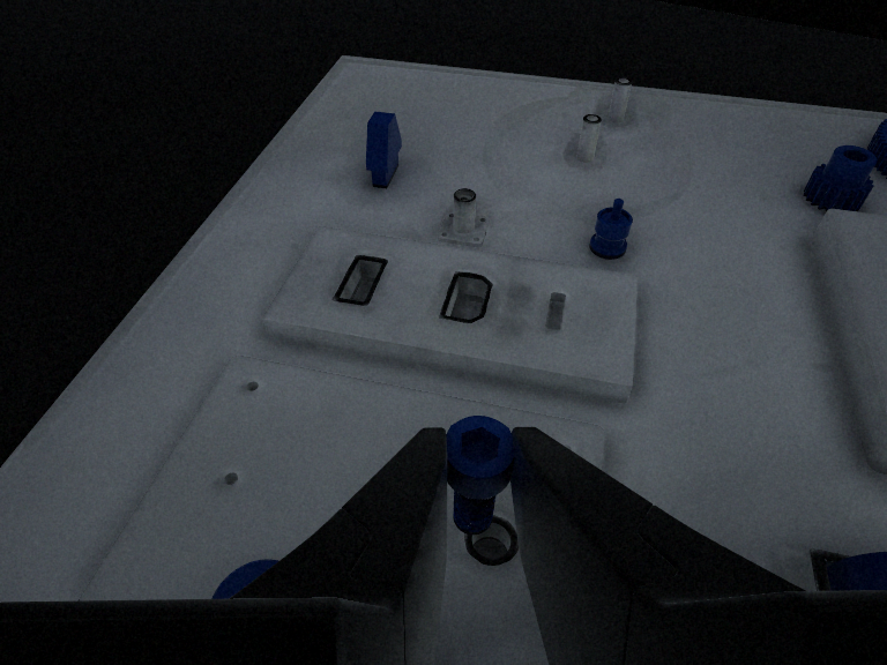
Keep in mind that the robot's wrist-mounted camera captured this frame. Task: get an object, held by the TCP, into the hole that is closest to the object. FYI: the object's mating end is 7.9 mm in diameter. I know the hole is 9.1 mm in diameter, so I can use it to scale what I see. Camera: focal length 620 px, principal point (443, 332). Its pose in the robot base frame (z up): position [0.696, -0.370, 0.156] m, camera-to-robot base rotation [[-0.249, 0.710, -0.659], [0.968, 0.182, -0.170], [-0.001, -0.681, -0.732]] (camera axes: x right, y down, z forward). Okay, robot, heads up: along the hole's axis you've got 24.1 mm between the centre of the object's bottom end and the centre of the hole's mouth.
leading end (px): (472, 516)
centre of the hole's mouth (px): (491, 539)
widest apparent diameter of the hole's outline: 39 px
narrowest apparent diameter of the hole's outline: 36 px
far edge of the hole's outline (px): (493, 521)
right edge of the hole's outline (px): (510, 542)
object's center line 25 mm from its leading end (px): (478, 453)
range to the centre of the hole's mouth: 15.6 cm
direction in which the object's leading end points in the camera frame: [-0.01, 0.66, 0.75]
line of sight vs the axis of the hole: 25°
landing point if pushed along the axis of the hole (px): (469, 565)

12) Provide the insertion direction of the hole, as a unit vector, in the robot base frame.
[0.00, 0.00, -1.00]

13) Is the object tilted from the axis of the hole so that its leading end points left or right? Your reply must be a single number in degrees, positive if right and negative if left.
-1

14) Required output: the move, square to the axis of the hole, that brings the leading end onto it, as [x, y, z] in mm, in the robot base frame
[-7.3, 3.7, 0.0]

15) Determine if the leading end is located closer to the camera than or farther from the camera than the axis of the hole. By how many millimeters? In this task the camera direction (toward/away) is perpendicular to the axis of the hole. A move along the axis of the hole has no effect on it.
closer, 6.9 mm

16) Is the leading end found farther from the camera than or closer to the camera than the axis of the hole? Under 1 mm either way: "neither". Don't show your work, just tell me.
closer

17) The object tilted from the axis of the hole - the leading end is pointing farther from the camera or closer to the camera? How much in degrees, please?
farther, 2°

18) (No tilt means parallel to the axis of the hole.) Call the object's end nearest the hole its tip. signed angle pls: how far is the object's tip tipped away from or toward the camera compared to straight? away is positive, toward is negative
+2°

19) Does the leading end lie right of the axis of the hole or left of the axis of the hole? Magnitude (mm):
left, 4.5 mm

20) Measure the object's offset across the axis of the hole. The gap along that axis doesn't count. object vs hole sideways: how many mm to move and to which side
4.5 mm, right
